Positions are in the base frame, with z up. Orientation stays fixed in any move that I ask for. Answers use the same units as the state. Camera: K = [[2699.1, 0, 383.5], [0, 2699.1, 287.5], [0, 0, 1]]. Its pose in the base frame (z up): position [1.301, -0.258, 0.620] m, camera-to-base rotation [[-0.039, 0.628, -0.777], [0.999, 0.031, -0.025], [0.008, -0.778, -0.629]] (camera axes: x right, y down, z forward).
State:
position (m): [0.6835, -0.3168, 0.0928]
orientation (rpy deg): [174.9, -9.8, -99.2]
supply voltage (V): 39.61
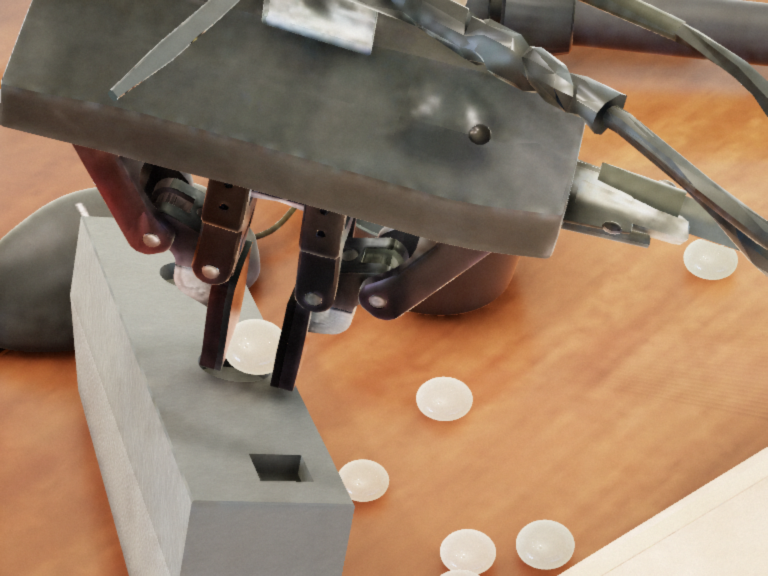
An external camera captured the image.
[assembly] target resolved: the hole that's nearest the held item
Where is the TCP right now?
[0.6835, -0.3168, 0.0928]
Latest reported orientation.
[174.9, -9.8, -99.2]
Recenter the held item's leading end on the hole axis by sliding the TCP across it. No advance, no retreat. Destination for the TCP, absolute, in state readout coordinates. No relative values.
[0.6808, -0.3221, 0.0929]
